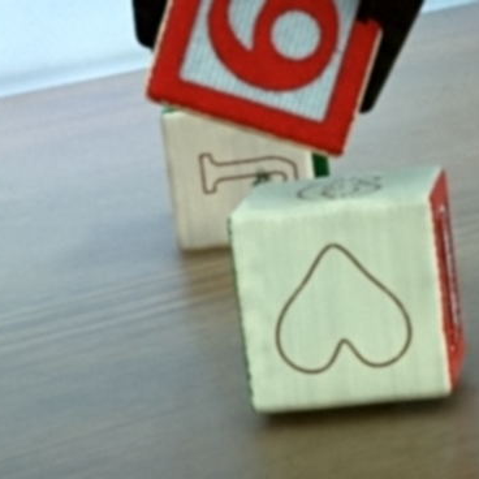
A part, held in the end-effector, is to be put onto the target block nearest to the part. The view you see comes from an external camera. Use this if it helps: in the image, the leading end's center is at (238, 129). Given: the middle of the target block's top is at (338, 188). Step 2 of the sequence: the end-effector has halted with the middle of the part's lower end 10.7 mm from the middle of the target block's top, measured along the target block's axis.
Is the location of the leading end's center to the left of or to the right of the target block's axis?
left
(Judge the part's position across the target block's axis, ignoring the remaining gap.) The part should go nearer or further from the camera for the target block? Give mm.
Further, 2.1 mm.
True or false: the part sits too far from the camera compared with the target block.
False
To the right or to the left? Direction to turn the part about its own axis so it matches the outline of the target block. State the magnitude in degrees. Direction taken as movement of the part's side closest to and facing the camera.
10 degrees left
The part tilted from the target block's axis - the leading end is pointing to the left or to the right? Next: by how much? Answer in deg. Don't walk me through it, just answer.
24 degrees left
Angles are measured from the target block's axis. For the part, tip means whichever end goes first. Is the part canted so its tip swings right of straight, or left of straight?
Left
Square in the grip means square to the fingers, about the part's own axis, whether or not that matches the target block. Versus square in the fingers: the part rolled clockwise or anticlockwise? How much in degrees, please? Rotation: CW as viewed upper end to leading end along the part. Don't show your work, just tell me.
9 degrees anticlockwise
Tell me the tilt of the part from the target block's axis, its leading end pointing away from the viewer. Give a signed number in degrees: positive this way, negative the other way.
-7
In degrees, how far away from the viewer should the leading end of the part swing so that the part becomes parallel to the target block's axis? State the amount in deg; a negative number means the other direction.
7
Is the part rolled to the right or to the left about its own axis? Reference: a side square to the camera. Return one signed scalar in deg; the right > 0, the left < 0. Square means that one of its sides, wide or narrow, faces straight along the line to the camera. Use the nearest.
2
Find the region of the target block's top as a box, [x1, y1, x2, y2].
[224, 163, 444, 214]
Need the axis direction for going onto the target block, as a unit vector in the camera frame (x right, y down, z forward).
[0.12, 0.96, 0.25]
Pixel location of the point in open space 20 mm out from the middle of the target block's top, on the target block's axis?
(321, 53)
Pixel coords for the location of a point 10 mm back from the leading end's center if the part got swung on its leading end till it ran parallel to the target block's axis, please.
(229, 61)
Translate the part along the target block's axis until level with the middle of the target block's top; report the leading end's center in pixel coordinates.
(247, 201)
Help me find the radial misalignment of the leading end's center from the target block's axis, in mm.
13.8
